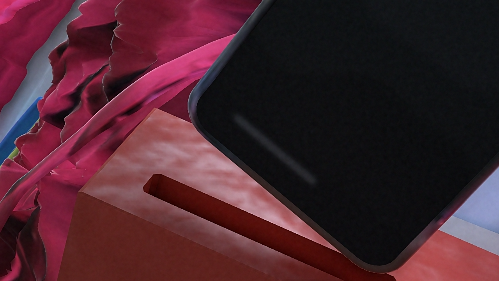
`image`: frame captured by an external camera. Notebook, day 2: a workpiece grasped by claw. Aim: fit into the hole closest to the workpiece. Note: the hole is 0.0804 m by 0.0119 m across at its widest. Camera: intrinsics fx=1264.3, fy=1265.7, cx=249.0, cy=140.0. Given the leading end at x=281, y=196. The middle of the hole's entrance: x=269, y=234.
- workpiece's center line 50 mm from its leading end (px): x=390, y=74
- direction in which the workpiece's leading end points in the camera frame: [-0.59, 0.69, 0.42]
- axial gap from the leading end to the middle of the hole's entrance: 14.4 mm
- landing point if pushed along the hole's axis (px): x=268, y=234
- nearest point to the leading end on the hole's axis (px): x=282, y=196
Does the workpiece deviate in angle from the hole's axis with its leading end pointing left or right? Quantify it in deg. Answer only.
left, 20 degrees
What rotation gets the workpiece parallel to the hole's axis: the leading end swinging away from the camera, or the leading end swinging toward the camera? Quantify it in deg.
away, 7 degrees
